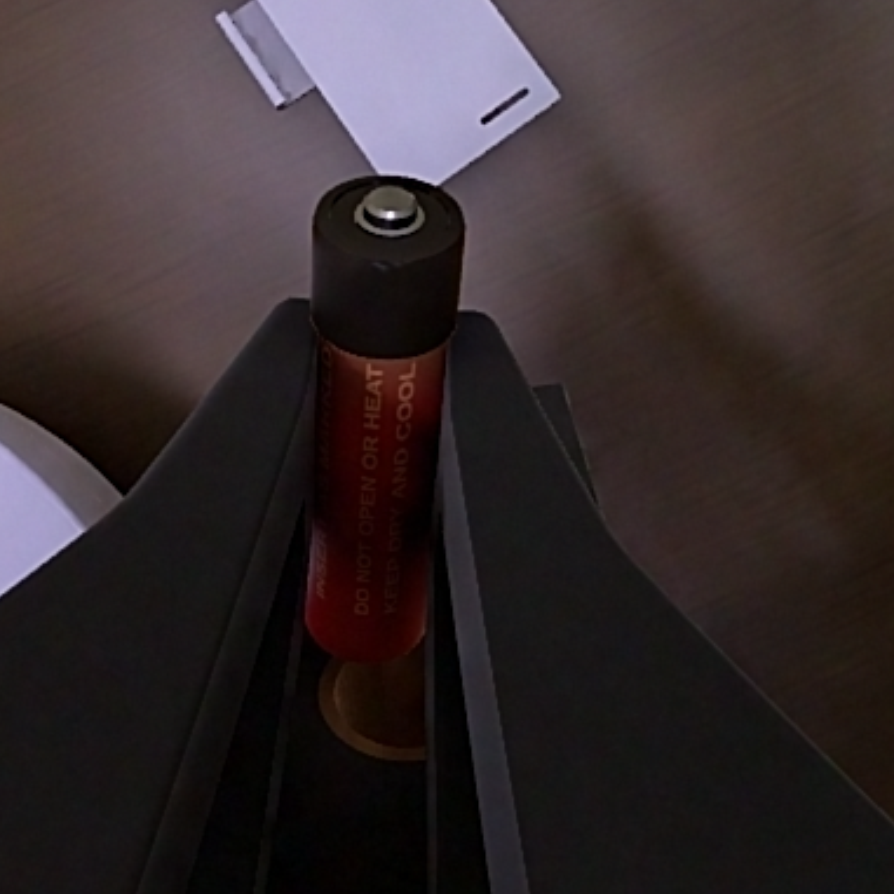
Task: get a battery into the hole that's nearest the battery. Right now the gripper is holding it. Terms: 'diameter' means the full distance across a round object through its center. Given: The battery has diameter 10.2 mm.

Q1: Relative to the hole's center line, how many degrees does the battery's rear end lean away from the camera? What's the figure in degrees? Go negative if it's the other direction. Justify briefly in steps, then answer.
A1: If it were straight, the battery would be seen about 40° from end-on
It's seen about 39° from end-on
Its rear end leans 40 - 39 = 1° towards the camera, so its leading end points away from the camera
Answer: -1

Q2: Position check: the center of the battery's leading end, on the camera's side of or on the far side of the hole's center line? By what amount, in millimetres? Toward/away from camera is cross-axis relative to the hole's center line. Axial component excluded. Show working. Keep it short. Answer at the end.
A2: Leading end at (366, 620), hole at (409, 689)
Gap along the axis ≈ 0.6 mm
Pushed straight in, it lands at (366, 625)
Its miss has a component of 67.3 px away from the camera
Scale that way ≈ 9.1 px/mm
Offset = 67.3 / 9.1 = 7.4 mm
Answer: far side, 7.4 mm

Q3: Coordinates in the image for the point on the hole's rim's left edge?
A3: (334, 695)

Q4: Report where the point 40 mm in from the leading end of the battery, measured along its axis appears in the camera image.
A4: (387, 252)

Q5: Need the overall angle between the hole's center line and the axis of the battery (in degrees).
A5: 6 deg
